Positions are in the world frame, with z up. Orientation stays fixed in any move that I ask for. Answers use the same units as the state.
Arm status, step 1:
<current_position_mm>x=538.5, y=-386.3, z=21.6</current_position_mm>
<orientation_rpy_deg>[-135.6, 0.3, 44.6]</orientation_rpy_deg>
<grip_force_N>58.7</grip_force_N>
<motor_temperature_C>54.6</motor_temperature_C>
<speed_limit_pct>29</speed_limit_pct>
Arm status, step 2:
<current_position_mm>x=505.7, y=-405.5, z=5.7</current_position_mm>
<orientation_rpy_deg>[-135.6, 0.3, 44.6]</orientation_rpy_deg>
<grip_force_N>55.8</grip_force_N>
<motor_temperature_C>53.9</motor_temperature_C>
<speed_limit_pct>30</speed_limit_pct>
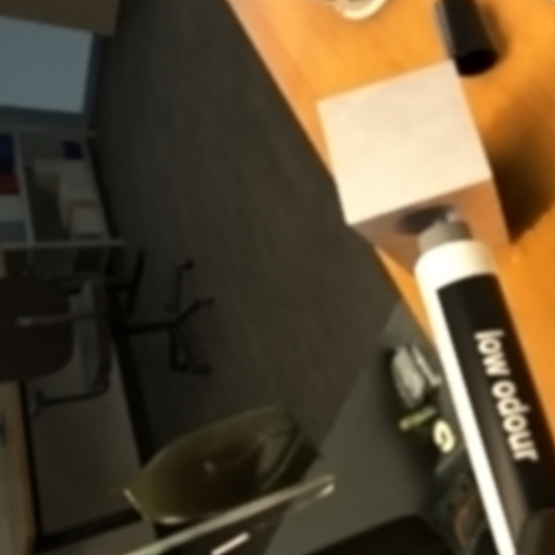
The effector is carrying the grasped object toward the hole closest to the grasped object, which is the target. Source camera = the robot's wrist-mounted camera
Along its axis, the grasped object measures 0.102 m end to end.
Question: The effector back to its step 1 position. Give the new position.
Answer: x=538.5, y=-386.3, z=21.6
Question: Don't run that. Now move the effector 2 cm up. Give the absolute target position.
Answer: x=505.7, y=-405.5, z=25.7
